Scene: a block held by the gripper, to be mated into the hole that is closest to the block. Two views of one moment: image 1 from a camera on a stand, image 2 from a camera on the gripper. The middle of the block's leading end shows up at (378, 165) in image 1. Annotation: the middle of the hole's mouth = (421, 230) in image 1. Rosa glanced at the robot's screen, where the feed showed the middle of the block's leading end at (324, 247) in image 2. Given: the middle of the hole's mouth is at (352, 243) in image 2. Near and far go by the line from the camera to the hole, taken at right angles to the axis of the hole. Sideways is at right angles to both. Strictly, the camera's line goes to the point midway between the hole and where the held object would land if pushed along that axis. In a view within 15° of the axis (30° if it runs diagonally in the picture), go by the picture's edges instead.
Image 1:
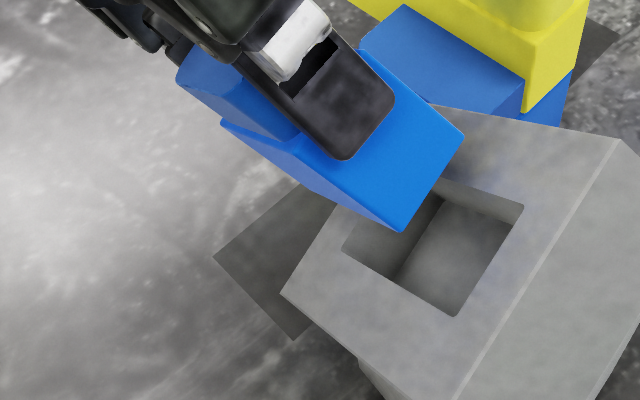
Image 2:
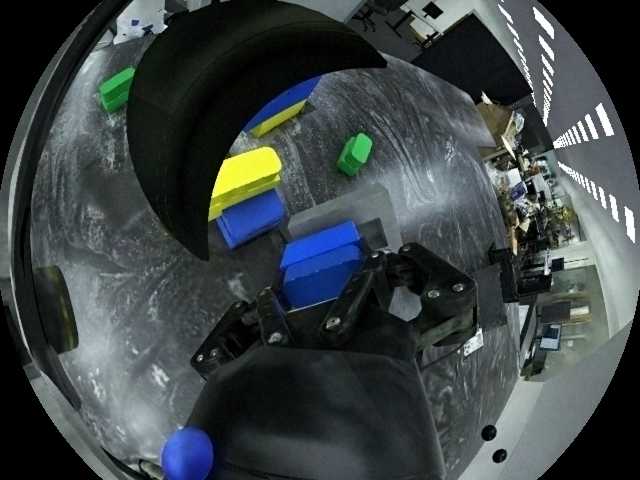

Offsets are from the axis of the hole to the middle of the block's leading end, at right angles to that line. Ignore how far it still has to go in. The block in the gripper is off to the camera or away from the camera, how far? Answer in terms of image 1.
Away from the camera, 25.9 mm.

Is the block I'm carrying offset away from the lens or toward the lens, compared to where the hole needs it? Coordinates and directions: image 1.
It's offset away from the lens.

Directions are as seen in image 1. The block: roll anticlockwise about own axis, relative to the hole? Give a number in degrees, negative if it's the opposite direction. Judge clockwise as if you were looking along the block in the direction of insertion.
0

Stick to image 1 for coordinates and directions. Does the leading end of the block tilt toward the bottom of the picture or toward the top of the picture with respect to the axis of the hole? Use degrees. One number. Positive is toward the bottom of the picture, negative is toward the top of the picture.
1

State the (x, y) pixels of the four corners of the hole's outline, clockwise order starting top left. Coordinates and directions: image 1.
(396, 162), (526, 205), (454, 318), (339, 250)

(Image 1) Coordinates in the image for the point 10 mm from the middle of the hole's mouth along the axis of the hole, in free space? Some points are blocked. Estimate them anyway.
(396, 212)

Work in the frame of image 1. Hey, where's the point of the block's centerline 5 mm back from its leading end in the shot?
(367, 156)

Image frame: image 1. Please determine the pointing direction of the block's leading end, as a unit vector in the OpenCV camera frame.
[0.73, 0.52, 0.44]

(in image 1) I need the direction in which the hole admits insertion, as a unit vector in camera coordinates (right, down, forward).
[0.73, 0.51, 0.45]

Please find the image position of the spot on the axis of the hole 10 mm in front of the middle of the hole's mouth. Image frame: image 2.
(354, 248)

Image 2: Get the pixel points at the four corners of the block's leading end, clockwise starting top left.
(285, 244), (352, 220), (363, 250), (300, 271)

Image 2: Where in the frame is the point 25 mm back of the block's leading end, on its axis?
(325, 261)

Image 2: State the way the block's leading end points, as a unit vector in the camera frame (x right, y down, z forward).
[0.00, -0.43, 0.90]

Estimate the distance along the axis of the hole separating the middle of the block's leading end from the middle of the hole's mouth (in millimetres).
8.7 mm

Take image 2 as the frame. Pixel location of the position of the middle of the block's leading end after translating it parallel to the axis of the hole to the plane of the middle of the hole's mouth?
(324, 243)

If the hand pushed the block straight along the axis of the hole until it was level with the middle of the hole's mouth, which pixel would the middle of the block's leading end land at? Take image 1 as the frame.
(399, 180)
